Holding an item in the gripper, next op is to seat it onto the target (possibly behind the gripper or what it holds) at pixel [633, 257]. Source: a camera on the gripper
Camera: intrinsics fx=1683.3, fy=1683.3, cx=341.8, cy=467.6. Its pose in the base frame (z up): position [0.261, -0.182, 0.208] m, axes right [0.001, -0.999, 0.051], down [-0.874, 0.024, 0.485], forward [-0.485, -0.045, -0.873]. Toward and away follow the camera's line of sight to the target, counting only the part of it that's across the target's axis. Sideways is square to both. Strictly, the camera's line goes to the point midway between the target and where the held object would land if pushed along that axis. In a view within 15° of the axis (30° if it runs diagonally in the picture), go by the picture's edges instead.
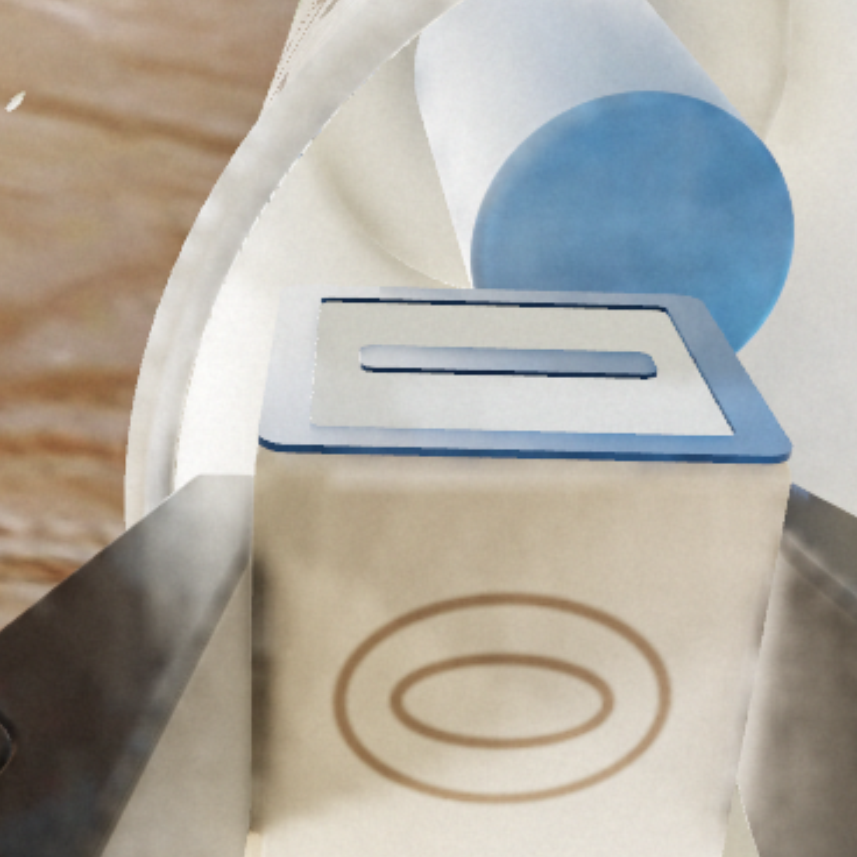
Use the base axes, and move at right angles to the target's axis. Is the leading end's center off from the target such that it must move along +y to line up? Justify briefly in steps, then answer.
Move right ≈ 18.6 mm, along [0.38, -0.93, 0.00]
Move farther from the camera ≈ 3.1 mm, along [-0.93, -0.38, 0.00]
y: 18.6 × -0.93 + 3.1 × -0.38 = -18.5 mm
Answer: No

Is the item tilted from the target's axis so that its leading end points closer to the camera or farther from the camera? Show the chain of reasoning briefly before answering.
If it were straight, the item would be seen about 31° from end-on
It's seen about 27° from end-on
Its back end leans 31 - 27 = 4° closer to the camera, so its leading end points farther from the camera
Answer: Farther

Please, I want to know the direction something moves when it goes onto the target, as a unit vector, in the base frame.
[0.00, 0.00, -1.00]

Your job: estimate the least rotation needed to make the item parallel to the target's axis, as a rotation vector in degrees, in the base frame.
[2, -3, 0]

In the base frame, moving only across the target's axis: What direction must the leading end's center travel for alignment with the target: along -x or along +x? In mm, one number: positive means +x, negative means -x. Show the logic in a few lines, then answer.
Move right ≈ 18.6 mm, along [0.38, -0.93, 0.00]
Move farther from the camera ≈ 3.1 mm, along [-0.93, -0.38, 0.00]
x: 18.6 × 0.38 + 3.1 × -0.93 = 4.2 mm
Answer: 4.2

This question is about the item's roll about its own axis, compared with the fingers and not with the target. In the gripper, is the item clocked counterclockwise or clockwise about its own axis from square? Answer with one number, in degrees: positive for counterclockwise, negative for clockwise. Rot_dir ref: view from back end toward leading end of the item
-1

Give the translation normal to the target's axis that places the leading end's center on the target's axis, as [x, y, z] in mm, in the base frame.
[4.1, -18.4, 0.0]

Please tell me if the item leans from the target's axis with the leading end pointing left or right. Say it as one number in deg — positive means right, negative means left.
1
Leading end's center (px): (472, 485)
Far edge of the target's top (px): (681, 393)
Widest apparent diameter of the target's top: 336 px
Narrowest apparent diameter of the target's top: 299 px
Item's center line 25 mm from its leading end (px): (507, 673)
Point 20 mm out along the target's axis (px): (684, 351)
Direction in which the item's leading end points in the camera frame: [-0.02, -0.44, 0.90]
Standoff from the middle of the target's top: 33.4 mm
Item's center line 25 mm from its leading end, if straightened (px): (521, 691)
